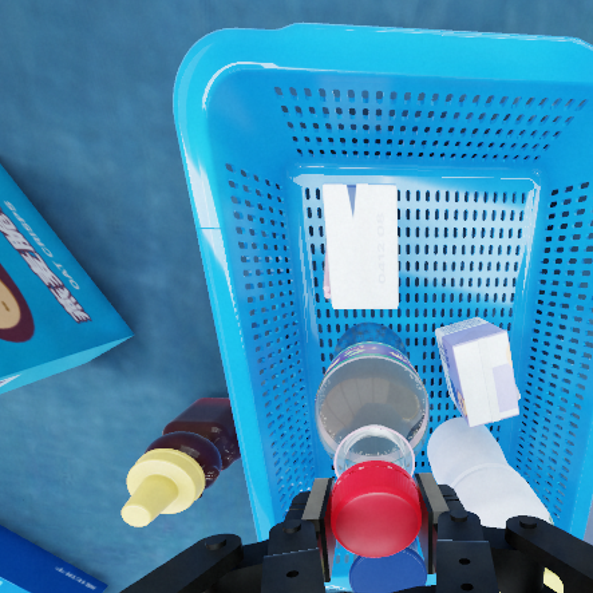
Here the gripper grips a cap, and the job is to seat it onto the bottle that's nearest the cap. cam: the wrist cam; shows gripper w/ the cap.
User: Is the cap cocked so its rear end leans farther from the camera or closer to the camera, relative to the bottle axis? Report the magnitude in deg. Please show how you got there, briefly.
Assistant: If it were straight, the cap would be seen about 30° from end-on
It's seen about 35° from end-on
Its rear end leans 35 - 30 = 5° farther from the camera, so its leading end points closer to the camera
Final answer: farther, 5 degrees
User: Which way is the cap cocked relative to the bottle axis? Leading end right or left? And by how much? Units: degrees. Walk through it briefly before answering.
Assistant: Leading end at (375, 496)
10 mm back along its center line: (376, 513)
If it were straight, that would be at (375, 511)
The difference has a component of 0.7 px right
At about 2.96 px/mm, that's 0.7 / 2.96 = 0.2 mm
Its rear end leans asin(0.2 / 10) = 1° that way, so its leading end points left
Final answer: left, 1 degree
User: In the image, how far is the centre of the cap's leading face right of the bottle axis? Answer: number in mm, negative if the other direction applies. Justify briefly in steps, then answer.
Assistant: Leading end at (375, 496), bottle at (375, 483)
Gap along the axis ≈ 7.7 mm
Pushed straight on, it lands at (374, 486)
Its miss has a component of 1.0 px left
Scale that way ≈ 2.67 px/mm
Offset = 1.0 / 2.67 = 0.4 mm
Final answer: -0.4
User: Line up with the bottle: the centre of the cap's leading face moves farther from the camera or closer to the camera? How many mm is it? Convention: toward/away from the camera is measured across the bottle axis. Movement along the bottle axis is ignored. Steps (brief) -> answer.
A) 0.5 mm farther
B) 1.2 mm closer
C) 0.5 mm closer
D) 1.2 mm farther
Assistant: Leading end at (375, 496), bottle at (375, 483)
Gap along the axis ≈ 7.7 mm
Pushed straight on, it lands at (374, 486)
Its miss has a component of 2.9 px farther from the camera
Scale that way ≈ 2.34 px/mm
Offset = 2.9 / 2.34 = 1.2 mm
Final answer: B
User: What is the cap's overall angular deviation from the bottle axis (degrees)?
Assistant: 5 degrees
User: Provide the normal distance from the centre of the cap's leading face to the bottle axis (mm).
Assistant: 1.3 mm
